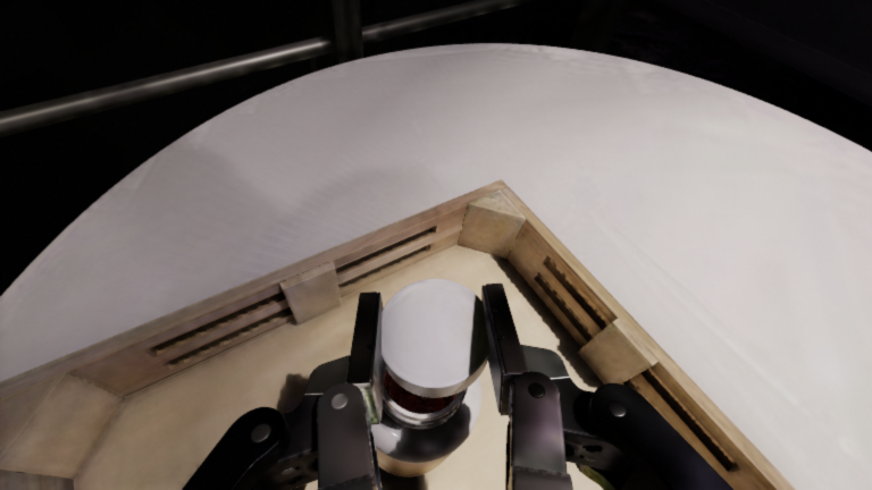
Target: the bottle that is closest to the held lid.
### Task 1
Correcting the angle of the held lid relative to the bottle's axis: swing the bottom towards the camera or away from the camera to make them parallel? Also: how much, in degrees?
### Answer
2.4° towards
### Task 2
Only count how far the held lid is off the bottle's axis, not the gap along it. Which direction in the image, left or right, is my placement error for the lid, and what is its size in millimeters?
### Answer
Right, 1.4 mm
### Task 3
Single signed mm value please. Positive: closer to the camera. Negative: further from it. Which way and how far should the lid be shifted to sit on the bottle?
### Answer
7.5
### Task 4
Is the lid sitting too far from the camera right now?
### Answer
Yes
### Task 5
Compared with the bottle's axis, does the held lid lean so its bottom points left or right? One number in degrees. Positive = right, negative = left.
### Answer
+7.7
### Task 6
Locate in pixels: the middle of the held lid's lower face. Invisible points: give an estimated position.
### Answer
(435, 340)
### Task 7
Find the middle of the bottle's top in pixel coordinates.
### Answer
(423, 370)
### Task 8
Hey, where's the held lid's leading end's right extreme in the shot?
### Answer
(489, 354)
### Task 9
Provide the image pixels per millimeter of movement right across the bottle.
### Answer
2.6
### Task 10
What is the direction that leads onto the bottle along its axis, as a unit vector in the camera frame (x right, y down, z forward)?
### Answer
[-0.11, 0.58, 0.81]
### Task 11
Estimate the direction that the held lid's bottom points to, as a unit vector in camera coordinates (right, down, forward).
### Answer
[0.03, 0.58, 0.81]
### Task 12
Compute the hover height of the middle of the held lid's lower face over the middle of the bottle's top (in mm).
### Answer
12.4
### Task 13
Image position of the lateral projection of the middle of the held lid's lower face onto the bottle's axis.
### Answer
(426, 359)
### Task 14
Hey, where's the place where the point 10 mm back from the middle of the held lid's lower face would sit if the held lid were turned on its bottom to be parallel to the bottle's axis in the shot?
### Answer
(438, 329)
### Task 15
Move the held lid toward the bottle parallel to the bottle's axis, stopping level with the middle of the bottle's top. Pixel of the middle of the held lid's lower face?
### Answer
(431, 352)
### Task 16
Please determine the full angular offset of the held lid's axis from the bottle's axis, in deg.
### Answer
8.0
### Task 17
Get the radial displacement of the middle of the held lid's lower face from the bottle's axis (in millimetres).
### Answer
7.6
